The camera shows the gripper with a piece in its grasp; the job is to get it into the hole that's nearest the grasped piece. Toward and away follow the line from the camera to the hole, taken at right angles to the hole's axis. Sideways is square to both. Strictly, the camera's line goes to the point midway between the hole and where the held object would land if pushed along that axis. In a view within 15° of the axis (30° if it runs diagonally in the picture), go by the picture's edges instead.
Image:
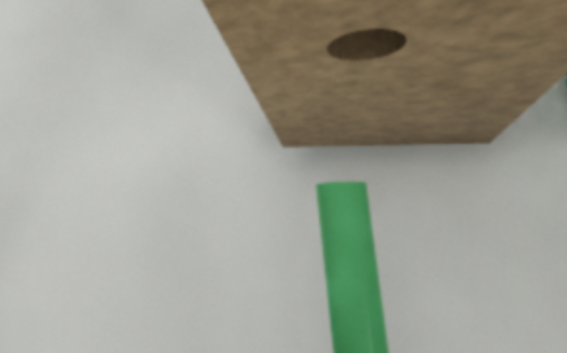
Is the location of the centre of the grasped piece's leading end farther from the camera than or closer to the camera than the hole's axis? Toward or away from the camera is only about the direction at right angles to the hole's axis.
farther
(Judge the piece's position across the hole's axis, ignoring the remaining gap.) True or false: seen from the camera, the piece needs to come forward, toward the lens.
True
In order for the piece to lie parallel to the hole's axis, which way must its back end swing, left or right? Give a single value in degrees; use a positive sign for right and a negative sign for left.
-3.5
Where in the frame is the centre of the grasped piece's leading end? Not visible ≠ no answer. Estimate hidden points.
(340, 184)
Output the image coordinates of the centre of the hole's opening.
(365, 45)
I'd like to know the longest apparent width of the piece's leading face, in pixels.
51
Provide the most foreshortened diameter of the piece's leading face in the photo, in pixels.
5
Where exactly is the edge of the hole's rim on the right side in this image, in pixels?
(406, 41)
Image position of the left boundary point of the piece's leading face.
(315, 185)
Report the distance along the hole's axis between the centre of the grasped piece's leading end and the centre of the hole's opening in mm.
22.1 mm
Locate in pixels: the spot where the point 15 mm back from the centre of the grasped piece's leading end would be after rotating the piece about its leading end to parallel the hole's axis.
(345, 285)
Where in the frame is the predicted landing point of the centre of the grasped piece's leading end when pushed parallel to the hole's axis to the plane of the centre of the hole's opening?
(333, 55)
